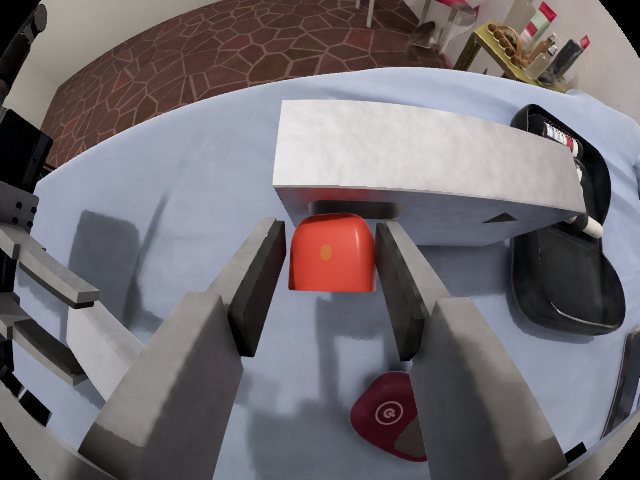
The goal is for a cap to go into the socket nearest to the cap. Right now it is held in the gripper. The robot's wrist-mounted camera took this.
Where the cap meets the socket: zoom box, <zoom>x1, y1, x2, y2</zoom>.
<zoom>140, 100, 420, 380</zoom>
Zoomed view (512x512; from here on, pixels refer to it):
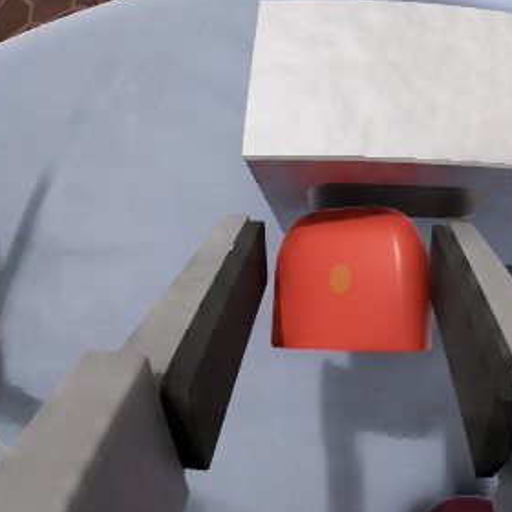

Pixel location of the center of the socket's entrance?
(395, 202)

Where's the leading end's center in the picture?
(354, 212)

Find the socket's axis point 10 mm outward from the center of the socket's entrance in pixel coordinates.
(395, 254)

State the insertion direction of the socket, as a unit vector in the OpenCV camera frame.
[0.03, -0.98, 0.17]

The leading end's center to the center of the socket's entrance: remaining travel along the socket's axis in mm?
2.3 mm

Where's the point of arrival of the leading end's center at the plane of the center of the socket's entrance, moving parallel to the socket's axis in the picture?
(354, 201)

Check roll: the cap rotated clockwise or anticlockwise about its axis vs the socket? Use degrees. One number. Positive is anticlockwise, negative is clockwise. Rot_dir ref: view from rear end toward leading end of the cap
+18

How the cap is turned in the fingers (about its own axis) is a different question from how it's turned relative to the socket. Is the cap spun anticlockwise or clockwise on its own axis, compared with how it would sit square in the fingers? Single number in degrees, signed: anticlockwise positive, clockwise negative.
+18

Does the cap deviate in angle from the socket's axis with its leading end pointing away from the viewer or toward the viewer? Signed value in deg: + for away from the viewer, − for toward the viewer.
0
